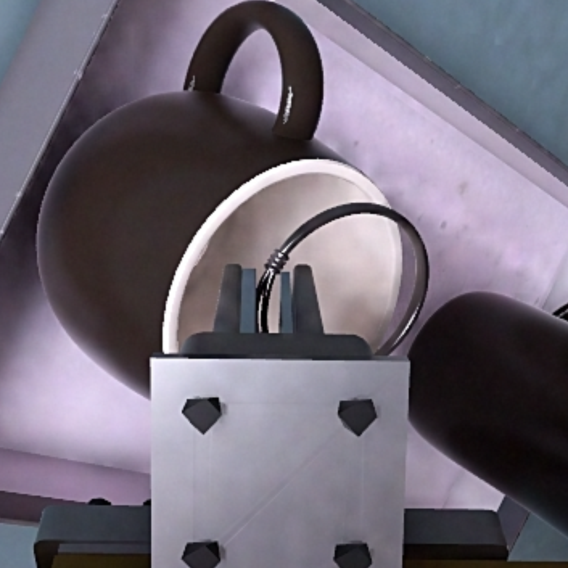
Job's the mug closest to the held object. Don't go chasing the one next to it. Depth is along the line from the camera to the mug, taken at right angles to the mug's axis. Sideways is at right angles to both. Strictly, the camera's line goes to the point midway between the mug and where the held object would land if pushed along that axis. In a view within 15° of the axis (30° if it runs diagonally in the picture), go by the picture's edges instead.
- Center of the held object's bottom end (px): (337, 294)
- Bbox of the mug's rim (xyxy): [177, 176, 394, 428]
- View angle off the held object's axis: 42°
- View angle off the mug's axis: 45°
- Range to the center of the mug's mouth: 21.0 cm
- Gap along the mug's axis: 10.4 mm
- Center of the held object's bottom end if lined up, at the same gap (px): (322, 321)
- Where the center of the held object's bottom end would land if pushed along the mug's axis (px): (309, 279)
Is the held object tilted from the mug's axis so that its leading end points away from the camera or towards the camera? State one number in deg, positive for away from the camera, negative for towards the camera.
6
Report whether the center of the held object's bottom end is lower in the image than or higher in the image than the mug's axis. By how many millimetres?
7.1 mm higher
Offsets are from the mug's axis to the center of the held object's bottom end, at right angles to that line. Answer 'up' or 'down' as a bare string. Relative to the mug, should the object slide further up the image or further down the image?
down
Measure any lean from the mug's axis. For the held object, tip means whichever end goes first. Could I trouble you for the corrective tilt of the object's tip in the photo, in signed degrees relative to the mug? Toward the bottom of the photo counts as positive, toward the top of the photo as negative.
+7°
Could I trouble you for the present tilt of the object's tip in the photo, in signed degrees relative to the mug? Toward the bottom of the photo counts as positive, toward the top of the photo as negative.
-7°
